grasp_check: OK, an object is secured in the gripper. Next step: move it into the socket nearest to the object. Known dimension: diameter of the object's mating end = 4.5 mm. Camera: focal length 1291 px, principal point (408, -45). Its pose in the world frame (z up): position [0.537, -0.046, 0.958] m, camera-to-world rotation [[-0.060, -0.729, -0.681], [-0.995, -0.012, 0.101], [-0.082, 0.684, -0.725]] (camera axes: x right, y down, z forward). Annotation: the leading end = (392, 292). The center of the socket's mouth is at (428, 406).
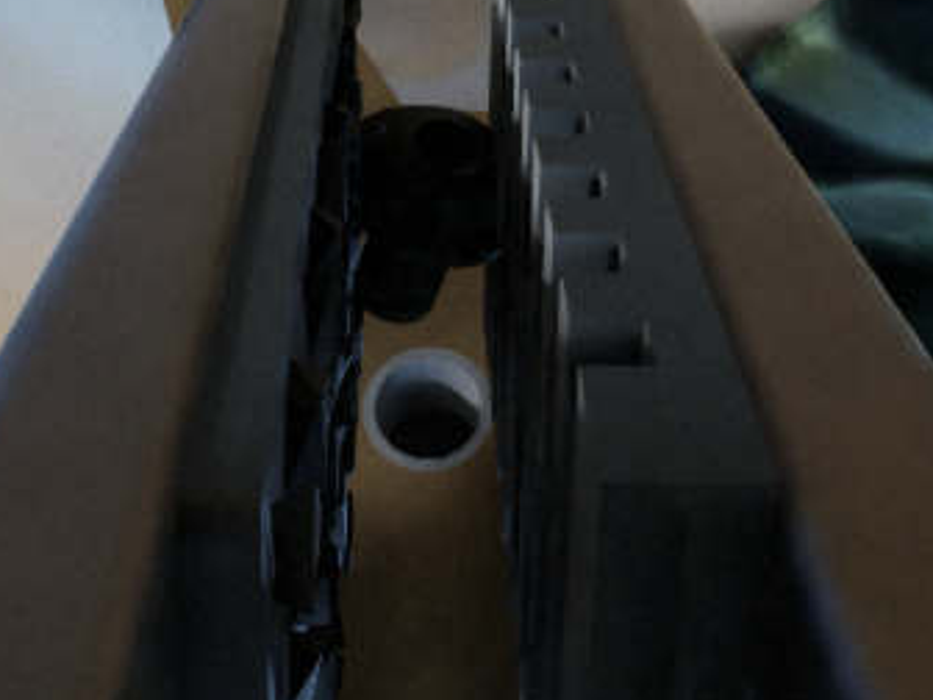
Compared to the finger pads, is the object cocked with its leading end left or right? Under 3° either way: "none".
left

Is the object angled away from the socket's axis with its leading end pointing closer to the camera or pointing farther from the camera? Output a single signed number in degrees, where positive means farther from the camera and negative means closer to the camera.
-5

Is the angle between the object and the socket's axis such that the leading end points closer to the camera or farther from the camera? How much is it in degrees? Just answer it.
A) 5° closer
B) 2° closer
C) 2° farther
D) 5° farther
A

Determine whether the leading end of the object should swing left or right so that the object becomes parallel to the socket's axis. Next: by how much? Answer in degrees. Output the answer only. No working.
18° right

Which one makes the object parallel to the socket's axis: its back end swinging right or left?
left

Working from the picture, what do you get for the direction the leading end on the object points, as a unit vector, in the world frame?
[-0.95, 0.30, 0.13]

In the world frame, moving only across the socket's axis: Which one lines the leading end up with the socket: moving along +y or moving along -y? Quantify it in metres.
0.0010 m -y

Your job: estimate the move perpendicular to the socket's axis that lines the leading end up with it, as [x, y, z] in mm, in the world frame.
[0.0, -1.0, -1.8]

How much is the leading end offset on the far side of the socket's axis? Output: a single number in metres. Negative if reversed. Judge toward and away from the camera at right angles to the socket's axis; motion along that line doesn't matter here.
-0.0016

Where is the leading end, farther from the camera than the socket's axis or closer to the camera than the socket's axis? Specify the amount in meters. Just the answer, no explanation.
0.0016 m closer
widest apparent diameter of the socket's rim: 107 px
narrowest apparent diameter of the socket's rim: 100 px
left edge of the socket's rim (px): (374, 413)
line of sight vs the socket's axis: 28°
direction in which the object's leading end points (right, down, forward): [-0.25, 0.78, 0.58]
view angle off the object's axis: 41°
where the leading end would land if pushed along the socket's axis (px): (409, 434)
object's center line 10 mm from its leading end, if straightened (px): (377, 179)
